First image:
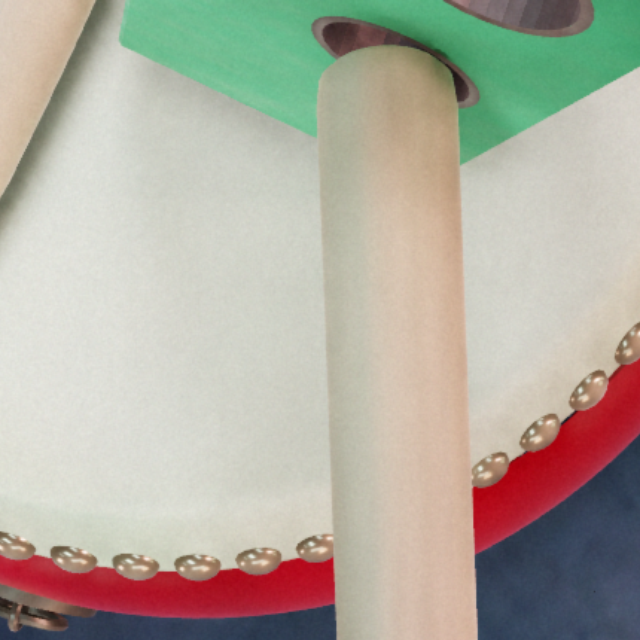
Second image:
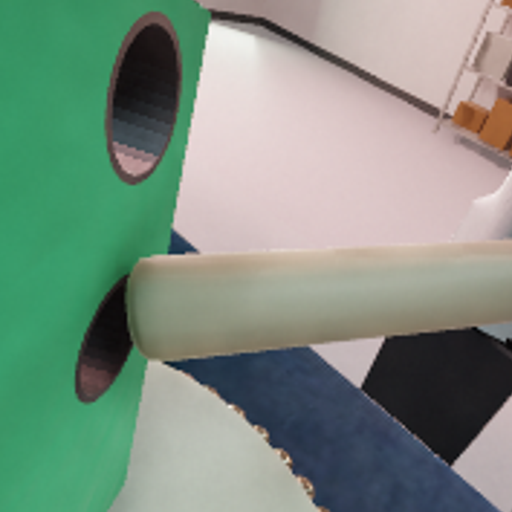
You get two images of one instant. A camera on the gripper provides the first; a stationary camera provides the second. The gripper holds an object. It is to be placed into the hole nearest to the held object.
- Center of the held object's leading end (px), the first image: (385, 68)
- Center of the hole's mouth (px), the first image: (396, 64)
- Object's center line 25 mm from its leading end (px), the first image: (393, 281)
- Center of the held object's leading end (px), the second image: (132, 310)
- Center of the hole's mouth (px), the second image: (114, 337)
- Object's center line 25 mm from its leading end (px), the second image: (292, 298)
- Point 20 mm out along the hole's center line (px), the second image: (234, 371)
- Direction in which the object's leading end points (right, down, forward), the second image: [-0.95, 0.08, -0.30]
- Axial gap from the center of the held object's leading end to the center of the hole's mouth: 2.9 mm
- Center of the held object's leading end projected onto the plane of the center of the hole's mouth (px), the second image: (113, 305)
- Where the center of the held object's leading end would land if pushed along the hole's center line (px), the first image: (394, 42)

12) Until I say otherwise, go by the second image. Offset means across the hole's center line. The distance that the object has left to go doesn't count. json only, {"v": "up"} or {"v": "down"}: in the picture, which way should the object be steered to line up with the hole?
{"v": "down"}

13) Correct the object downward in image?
Yes

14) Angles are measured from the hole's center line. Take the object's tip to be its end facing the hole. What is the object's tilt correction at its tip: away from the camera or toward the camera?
The tip needs 8° away from the camera.

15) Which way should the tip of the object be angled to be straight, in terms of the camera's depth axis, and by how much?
Away from the camera, 8°

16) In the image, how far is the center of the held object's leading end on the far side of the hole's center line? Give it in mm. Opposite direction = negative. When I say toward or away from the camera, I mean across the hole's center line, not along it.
-5.4

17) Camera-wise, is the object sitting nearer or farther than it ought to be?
nearer

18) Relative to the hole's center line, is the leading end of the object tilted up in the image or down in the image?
Down

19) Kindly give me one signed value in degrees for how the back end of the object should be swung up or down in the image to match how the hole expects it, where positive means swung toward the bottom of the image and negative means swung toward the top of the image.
+23°

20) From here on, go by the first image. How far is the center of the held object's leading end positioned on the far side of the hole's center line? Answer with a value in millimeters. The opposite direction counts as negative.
-7.0

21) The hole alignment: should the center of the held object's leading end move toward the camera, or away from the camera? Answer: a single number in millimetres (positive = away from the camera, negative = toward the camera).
7.0
